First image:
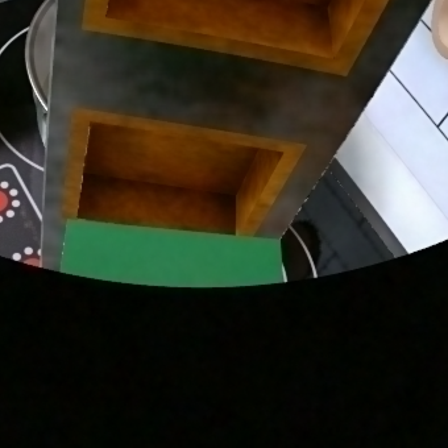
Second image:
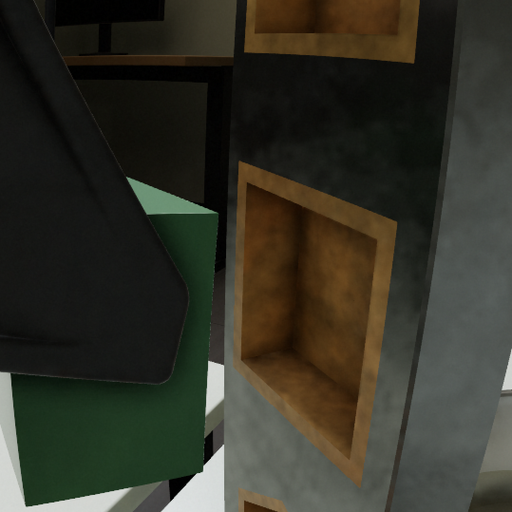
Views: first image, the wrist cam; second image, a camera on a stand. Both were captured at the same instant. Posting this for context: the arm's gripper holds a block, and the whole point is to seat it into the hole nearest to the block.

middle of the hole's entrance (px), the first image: [171, 187]
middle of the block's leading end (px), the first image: [163, 282]
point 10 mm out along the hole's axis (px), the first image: [168, 227]
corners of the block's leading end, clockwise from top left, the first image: [67, 218], [280, 239], [239, 330], [68, 315]
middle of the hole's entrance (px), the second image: [294, 312]
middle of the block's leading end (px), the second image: [157, 309]
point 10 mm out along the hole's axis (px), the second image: [244, 322]
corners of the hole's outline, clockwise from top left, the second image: [246, 182], [377, 239], [349, 460], [240, 359]
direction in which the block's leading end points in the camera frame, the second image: [0.83, -0.08, 0.56]
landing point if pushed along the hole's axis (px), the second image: [293, 285]
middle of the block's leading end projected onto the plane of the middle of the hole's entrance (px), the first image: [171, 175]

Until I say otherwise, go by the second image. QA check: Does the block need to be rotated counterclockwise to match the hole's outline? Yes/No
No

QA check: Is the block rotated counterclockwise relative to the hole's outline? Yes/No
Yes

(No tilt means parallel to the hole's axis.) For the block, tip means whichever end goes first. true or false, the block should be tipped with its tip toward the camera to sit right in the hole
true

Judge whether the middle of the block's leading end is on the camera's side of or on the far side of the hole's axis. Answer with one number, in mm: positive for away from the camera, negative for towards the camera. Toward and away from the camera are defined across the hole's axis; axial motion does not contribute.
-1

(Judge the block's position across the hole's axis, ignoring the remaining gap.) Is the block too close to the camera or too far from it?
Too close

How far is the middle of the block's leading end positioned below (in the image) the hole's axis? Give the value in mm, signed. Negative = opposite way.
-5

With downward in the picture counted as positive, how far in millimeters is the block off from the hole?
-5 mm

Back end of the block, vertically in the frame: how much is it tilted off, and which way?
5°, up

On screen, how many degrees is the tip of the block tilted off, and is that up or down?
5°, down

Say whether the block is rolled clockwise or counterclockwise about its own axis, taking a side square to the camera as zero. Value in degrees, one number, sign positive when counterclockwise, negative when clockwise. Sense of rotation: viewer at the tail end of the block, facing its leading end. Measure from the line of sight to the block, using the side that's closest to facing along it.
-20
